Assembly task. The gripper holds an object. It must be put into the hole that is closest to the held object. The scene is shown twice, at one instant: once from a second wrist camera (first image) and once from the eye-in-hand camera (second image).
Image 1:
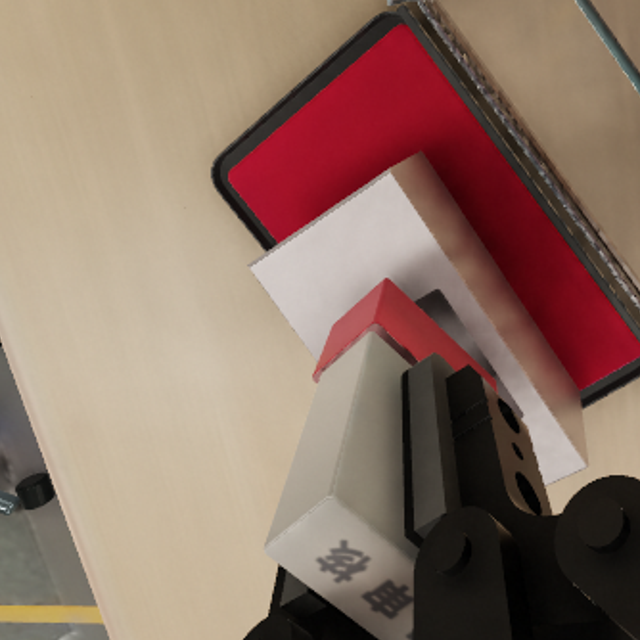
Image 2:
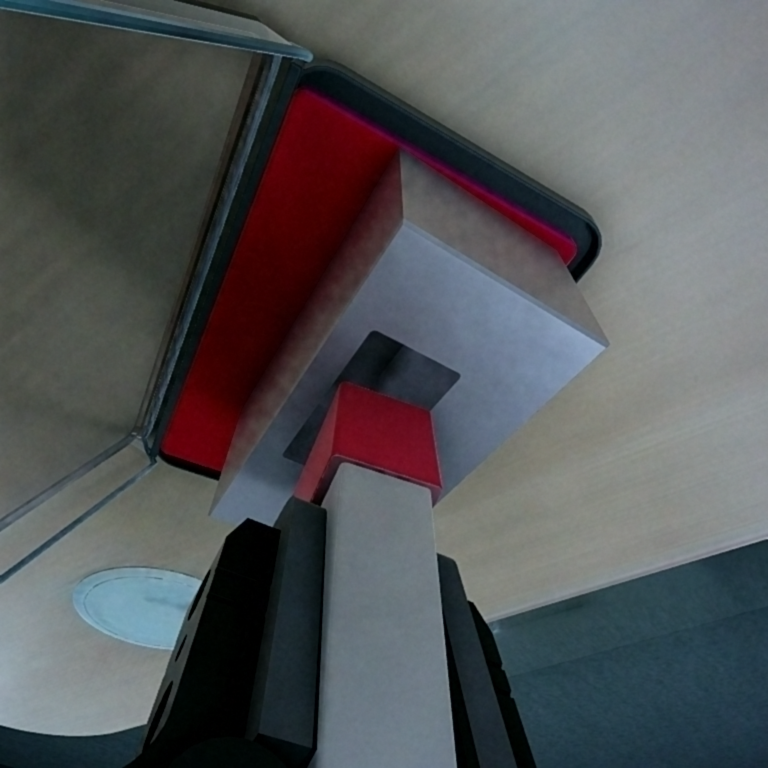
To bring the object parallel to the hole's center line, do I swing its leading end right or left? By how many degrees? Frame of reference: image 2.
0°

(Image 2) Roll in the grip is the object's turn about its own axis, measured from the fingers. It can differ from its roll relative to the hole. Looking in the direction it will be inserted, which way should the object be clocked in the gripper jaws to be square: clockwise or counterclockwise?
Clockwise

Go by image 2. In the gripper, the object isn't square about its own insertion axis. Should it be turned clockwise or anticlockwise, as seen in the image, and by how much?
clockwise, 7°

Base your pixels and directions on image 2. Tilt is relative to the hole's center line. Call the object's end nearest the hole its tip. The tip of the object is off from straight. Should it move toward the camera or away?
toward

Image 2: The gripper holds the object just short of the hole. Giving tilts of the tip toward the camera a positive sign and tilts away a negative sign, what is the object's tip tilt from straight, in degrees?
-9°

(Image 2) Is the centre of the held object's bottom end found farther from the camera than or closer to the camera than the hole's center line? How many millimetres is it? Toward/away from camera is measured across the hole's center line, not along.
Farther, 9.3 mm

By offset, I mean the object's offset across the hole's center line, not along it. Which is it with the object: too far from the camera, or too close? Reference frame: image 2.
Too far from the camera, 9.3 mm.

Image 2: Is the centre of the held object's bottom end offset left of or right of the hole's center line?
Left

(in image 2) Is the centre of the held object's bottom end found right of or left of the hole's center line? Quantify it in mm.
Left, 2.0 mm

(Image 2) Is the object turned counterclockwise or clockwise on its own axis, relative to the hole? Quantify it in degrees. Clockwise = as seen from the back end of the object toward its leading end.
Counterclockwise, 9°
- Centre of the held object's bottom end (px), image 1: [415, 354]
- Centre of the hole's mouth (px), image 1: [448, 371]
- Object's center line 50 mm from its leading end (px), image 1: [397, 517]
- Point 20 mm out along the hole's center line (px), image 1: [435, 414]
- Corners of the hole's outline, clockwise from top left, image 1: [372, 326], [438, 287], [525, 416], [458, 449]
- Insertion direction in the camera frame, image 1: [0.17, -0.26, 0.95]
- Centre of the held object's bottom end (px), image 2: [352, 467]
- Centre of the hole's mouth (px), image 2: [365, 418]
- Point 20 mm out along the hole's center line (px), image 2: [361, 499]
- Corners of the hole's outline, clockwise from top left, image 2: [372, 328], [463, 375], [360, 487], [280, 456]
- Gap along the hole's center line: 4.9 mm
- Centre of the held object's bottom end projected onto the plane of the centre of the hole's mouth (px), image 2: [354, 450]
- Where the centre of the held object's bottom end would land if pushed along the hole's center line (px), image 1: [419, 345]
